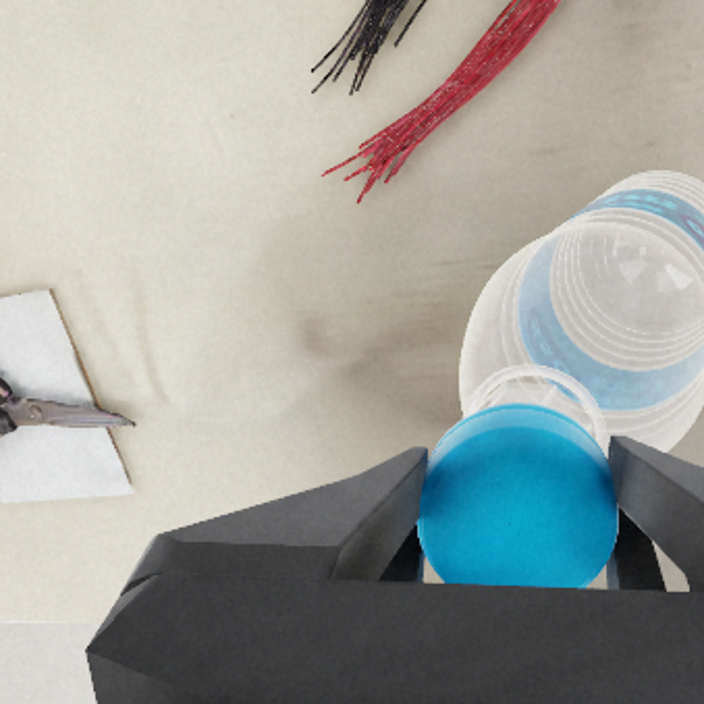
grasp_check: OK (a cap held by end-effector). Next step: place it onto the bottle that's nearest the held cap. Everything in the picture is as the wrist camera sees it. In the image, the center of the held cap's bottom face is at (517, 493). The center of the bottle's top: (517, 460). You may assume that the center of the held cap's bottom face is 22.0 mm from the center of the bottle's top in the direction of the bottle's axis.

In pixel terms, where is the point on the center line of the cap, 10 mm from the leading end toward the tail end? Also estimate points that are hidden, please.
(517, 516)
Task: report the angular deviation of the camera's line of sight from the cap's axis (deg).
22
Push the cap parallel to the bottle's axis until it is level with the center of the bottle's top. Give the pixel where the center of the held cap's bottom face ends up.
(547, 446)
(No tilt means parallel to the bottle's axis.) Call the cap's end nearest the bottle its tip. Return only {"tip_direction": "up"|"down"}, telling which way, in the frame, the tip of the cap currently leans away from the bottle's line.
{"tip_direction": "down"}
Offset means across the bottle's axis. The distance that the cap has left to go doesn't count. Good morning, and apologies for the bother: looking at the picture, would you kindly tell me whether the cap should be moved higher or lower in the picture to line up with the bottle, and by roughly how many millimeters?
Lower, by 4 mm
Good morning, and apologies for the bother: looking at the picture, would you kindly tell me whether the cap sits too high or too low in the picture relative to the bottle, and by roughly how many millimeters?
Too high, by 4 mm
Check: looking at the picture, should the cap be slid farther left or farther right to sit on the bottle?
Farther left
